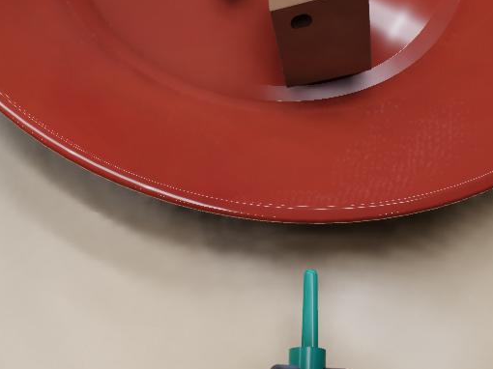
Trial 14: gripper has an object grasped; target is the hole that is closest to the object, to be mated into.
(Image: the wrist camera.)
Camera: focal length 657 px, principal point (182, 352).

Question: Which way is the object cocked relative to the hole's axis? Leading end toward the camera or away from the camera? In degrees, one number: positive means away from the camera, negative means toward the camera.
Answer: -7

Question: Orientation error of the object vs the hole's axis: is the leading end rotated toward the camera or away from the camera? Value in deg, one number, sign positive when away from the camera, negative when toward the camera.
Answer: -7

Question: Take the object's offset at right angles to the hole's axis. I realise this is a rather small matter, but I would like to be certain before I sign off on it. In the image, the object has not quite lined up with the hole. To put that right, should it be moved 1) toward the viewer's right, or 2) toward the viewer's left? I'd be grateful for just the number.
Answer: 1

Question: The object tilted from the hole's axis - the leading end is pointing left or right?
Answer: Right

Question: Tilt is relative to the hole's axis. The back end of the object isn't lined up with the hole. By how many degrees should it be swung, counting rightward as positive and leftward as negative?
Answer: +6°

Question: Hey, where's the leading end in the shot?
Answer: (310, 270)

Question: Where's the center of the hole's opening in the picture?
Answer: (301, 21)

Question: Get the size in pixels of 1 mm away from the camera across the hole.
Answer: 2.5

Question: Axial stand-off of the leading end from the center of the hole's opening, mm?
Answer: 83.9 mm

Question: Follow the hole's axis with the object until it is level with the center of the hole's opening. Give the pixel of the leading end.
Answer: (289, 23)
